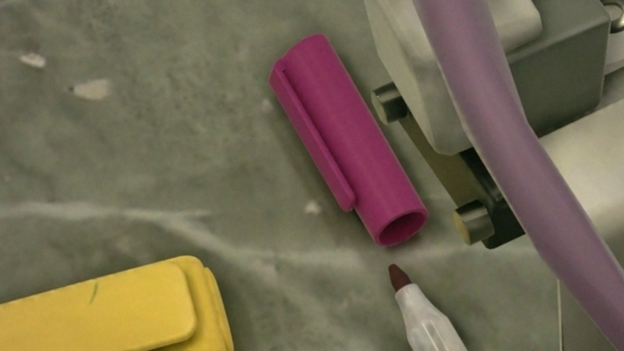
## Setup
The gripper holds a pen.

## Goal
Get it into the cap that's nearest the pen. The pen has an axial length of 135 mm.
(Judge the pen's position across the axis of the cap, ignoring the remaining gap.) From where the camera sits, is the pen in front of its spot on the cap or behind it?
in front
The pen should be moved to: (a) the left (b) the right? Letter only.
b
